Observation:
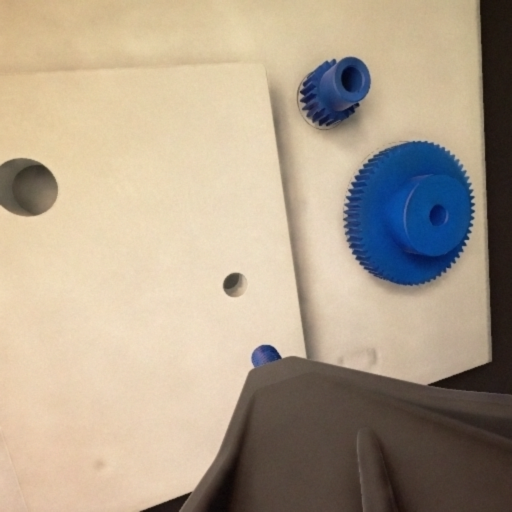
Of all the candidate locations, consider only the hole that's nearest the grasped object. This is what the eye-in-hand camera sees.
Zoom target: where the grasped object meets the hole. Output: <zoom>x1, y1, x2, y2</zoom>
<zoom>180, 260, 330, 410</zoom>
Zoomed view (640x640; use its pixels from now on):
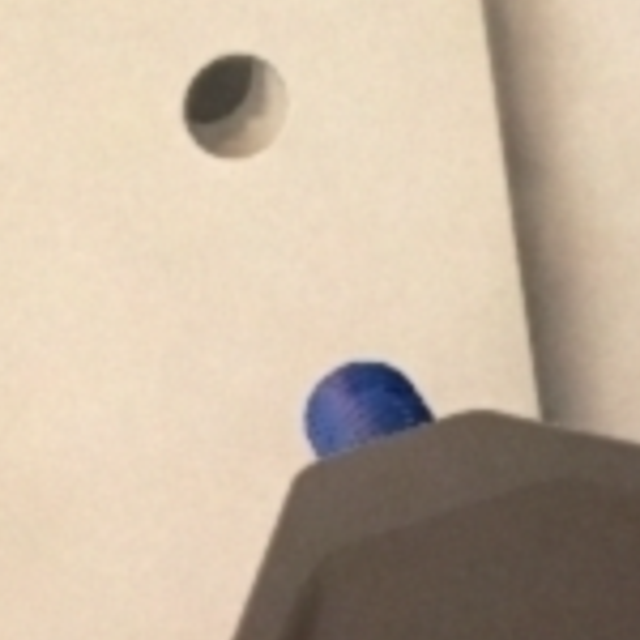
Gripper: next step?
Tilt the grasped object's rear end 2.8 deg right, pivoting on its leading end. Shift the grasped object 2.5 mm left and 15.9 mm toward the top of the picture. Then slide it straight in.
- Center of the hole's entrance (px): [237, 107]
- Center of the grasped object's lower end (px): [360, 411]
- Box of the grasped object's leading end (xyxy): [304, 357, 415, 465]
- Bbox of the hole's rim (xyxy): [185, 55, 288, 158]
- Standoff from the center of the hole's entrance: 26.4 mm
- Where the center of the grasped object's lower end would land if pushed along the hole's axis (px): [267, 283]
